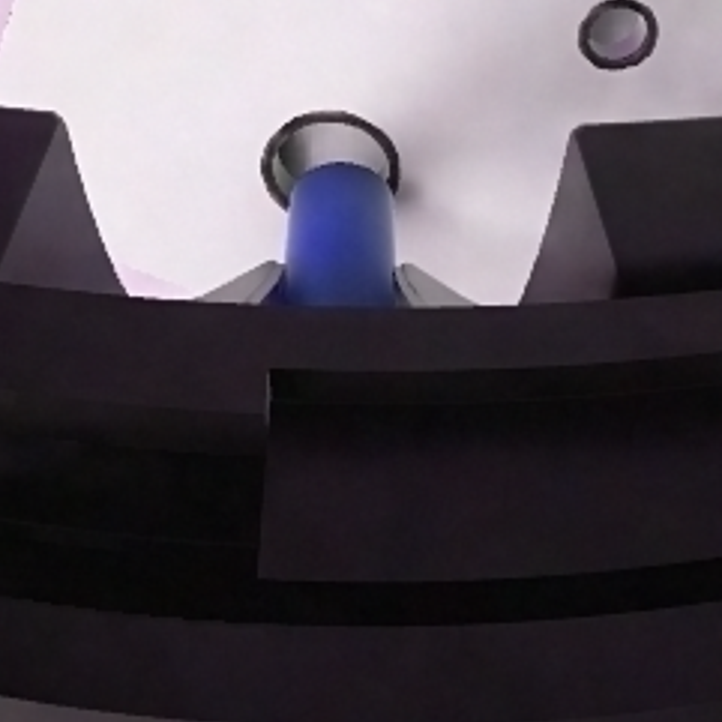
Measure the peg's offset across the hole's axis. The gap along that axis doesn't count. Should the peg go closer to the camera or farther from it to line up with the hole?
Closer
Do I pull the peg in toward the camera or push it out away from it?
Pull it in toward the camera, 3.6 mm.
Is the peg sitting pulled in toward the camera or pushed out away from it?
Pushed out away from the camera, 3.6 mm.
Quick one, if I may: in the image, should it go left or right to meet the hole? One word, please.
left
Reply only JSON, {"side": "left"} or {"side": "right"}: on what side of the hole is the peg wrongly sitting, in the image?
{"side": "right"}
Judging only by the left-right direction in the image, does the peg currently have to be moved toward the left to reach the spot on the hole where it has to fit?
Yes
